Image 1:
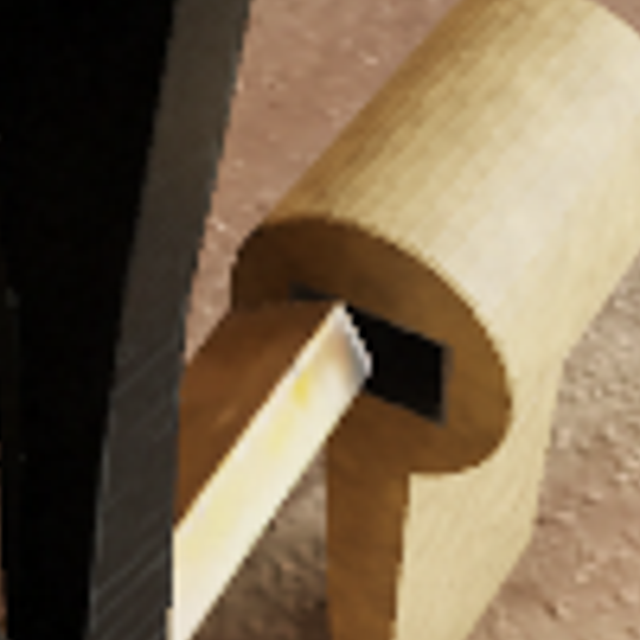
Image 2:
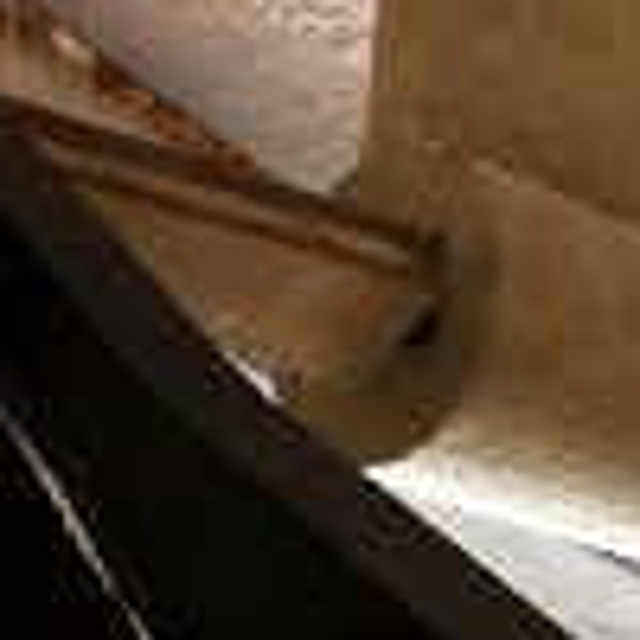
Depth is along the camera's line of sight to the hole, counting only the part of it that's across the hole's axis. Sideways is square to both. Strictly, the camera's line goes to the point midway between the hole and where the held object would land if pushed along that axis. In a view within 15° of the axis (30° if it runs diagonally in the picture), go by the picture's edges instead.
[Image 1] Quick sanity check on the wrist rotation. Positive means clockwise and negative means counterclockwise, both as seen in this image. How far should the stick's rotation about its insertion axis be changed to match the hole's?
29°
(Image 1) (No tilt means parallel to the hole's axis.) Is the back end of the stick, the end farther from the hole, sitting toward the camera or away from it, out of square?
Toward the camera
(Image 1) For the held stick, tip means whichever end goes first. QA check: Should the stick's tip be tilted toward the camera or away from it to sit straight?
The tip should be tilted 3° toward the camera.
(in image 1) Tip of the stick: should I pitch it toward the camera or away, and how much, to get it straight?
Toward, 3°
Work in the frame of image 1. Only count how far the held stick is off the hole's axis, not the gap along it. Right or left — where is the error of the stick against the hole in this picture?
Left
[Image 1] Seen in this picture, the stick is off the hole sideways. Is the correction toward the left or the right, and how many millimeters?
Toward the right, 5 mm
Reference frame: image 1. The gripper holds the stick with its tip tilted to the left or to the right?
The tip is tilted to the left.
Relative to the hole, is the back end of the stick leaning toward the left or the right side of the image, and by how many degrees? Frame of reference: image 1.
Toward the right side, 3 degrees
